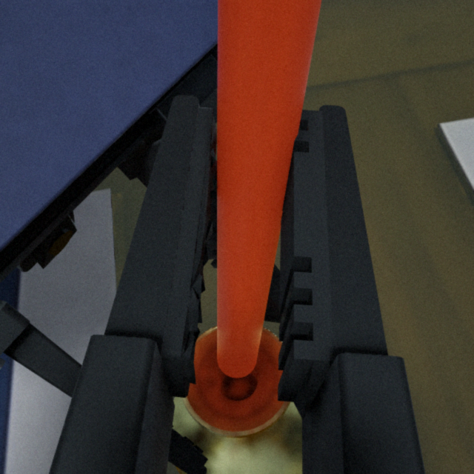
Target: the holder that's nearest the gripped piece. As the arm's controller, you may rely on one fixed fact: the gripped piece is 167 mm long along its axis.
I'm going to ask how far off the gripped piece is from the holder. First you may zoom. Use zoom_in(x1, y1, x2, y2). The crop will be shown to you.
zoom_in(150, 260, 340, 450)
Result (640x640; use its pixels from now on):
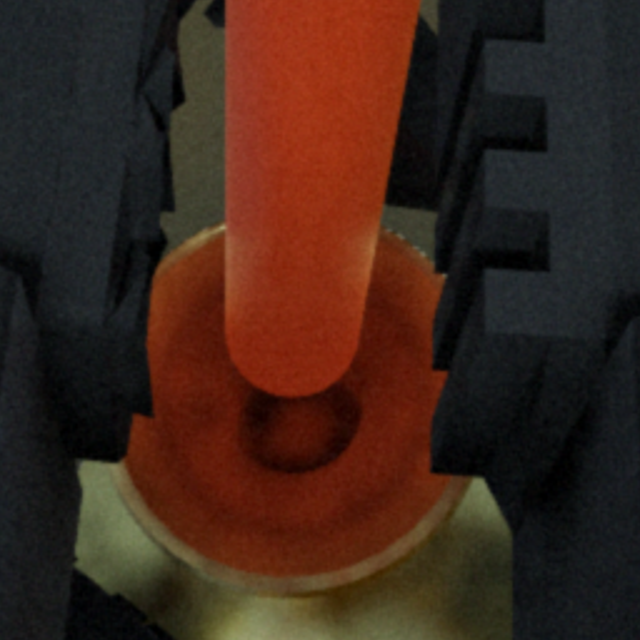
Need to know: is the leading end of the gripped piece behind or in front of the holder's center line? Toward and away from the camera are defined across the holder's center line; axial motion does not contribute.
Behind
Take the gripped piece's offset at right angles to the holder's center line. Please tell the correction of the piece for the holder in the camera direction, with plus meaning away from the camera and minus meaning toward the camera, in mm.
-3.0 mm
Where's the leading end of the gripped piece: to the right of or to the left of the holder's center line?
Right
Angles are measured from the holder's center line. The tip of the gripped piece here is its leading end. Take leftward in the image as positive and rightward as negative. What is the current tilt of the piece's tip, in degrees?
5.7°
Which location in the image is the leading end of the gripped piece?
(291, 335)
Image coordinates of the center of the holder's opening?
(291, 387)
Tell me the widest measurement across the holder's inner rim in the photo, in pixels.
348
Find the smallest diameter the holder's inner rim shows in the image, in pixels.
339
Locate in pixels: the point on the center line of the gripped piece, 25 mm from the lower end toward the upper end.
(302, 221)
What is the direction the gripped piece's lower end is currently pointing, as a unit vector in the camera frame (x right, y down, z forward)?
[-0.03, 0.55, 0.83]
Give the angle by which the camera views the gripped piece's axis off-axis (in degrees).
19.5
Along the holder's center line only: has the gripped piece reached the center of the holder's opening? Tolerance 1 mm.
No
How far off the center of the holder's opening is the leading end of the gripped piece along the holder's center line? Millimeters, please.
4.8 mm
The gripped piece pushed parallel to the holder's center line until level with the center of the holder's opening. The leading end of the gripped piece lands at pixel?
(295, 352)
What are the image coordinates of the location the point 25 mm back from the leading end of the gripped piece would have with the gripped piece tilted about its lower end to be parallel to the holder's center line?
(269, 228)
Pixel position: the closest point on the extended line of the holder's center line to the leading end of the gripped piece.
(287, 371)
